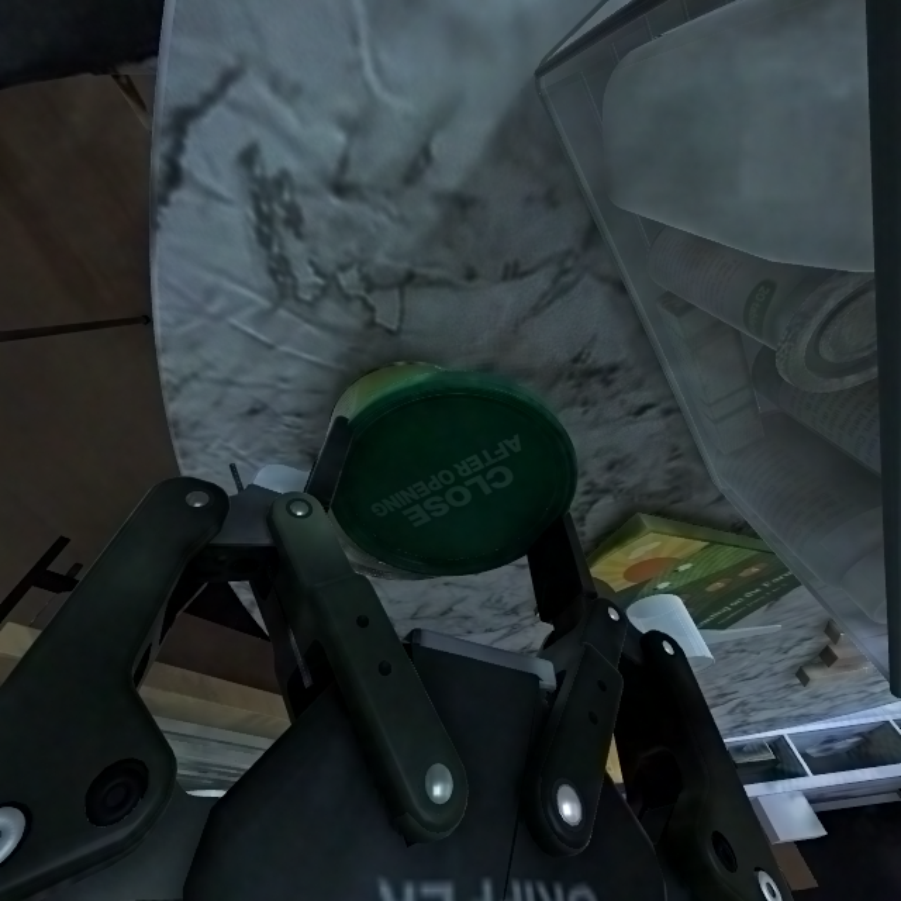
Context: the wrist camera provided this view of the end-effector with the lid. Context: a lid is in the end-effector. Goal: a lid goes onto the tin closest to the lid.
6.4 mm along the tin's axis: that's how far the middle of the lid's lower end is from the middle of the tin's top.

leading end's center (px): (452, 483)
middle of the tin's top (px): (412, 520)
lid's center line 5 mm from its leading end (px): (452, 492)
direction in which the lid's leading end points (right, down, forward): [-0.04, -0.57, 0.82]
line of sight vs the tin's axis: 47.9°
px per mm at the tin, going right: 2.4
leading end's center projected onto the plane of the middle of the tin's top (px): (450, 471)
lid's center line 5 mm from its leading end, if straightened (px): (453, 493)
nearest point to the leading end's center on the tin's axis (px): (413, 532)
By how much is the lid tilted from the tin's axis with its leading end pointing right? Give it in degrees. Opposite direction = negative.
+2.8
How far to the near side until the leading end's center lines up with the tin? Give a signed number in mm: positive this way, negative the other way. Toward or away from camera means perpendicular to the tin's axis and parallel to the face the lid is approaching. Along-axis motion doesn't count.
-25.2
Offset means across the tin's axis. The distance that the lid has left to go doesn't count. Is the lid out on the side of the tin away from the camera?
No
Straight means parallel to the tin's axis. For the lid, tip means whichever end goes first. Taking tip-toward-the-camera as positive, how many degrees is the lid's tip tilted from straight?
-3.5 degrees
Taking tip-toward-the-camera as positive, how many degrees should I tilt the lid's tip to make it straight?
3.5 degrees
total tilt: 4.5°
